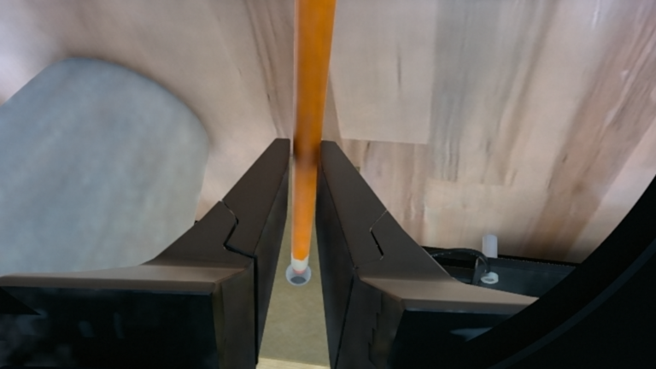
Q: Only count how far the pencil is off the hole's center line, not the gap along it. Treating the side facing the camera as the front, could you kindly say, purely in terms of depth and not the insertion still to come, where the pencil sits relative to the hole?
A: In front of it

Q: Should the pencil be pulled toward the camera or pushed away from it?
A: pushed

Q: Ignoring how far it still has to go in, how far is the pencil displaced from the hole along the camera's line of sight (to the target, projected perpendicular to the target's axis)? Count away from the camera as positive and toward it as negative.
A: -2 mm

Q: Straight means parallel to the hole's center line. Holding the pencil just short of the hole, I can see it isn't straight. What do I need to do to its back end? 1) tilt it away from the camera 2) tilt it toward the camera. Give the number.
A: 1

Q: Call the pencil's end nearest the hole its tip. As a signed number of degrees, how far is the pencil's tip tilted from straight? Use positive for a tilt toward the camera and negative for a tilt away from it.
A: -4°

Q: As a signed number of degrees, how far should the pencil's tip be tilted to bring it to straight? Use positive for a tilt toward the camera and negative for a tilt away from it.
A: +4°
